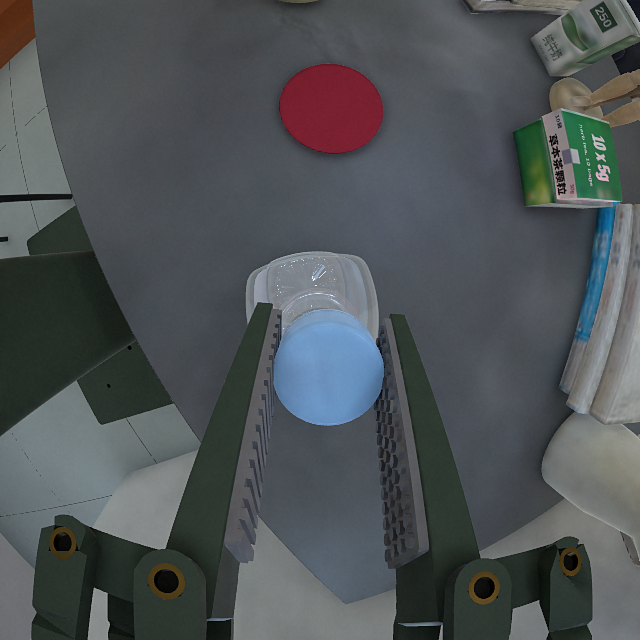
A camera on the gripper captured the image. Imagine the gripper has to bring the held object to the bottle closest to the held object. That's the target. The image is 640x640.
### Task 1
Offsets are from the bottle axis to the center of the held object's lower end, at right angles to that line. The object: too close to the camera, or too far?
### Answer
Too far
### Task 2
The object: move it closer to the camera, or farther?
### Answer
Closer
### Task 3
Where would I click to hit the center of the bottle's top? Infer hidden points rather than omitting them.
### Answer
(317, 332)
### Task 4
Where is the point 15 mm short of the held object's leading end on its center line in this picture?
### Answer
(328, 373)
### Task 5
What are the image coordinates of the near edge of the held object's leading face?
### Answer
(314, 310)
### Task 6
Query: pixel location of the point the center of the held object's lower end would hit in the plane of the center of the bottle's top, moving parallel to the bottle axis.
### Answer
(322, 340)
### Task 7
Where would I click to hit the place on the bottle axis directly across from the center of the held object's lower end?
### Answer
(321, 347)
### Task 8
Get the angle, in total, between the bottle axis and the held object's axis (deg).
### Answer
4 deg
